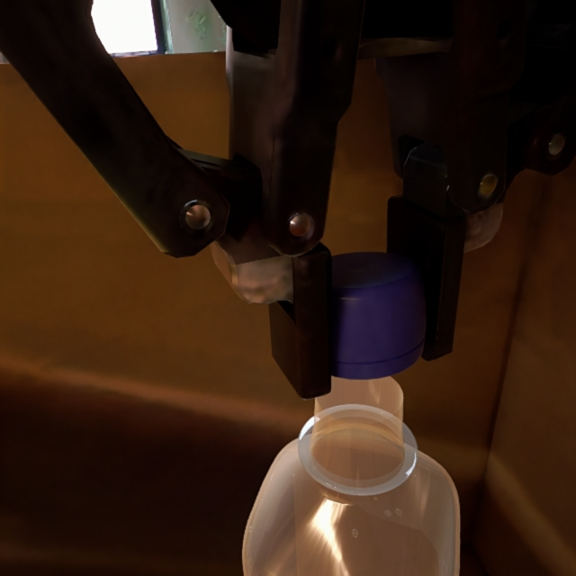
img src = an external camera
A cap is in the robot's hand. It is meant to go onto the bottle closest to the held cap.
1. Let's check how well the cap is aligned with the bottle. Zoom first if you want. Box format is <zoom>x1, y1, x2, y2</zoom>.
<zoom>180, 250, 470, 540</zoom>
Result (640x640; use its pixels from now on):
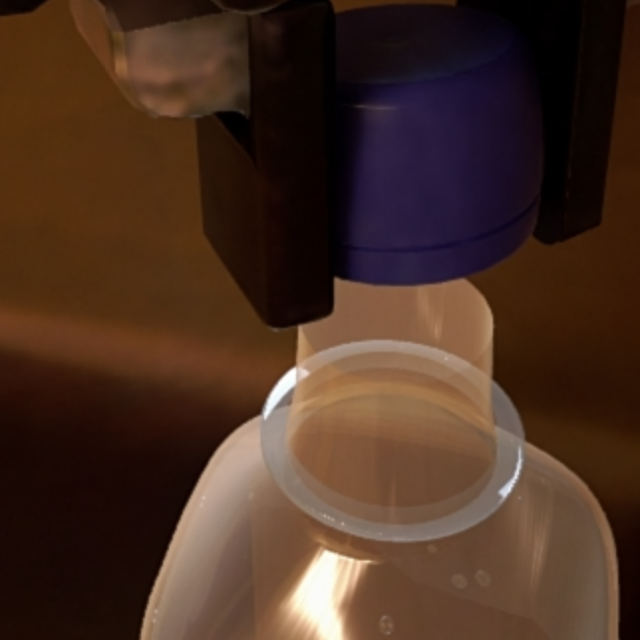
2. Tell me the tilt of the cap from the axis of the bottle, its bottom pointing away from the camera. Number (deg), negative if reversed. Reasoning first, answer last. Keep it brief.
If it were straight, the cap would be seen about 55° from end-on
It's seen about 62° from end-on
Its rear end leans 62 - 55 = 7° further from the camera, so its bottom points nearer to the camera
So: -7
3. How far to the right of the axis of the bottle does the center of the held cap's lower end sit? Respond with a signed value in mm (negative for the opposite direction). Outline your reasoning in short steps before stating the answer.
Bottom at (404, 221), bottle at (395, 315)
Gap along the axis ≈ 13.9 mm
Pushed straight on, it lands at (401, 317)
Its miss has a component of 6.1 px to the right
Scale that way ≈ 8.5 px/mm
Offset = 6.1 / 8.5 = 0.7 mm
So: 0.7
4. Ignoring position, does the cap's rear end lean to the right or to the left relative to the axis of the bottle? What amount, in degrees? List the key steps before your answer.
Bottom at (404, 221)
20 mm back along its center line: (394, 55)
If it were straight, that would be at (411, 64)
The difference has a component of 17.4 px to the left
At about 9.53 px/mm, that's 17.4 / 9.53 = 1.8 mm
Its rear end leans asin(1.8 / 20) = 5° that way, so its bottom points to the right
So: 5° left
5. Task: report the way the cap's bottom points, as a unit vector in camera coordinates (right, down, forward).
[0.11, 0.93, 0.36]
